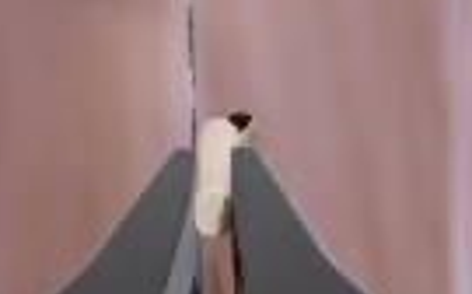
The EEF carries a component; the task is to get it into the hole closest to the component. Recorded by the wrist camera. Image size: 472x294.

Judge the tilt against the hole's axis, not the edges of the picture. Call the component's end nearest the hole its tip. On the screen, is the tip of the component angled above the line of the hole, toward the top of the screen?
Yes
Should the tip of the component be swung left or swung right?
It should be swung left.
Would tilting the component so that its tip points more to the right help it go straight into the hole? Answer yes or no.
no
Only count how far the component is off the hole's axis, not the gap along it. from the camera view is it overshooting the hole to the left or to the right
to the left
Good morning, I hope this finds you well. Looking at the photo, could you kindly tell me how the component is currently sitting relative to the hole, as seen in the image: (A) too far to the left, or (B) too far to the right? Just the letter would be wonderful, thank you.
A
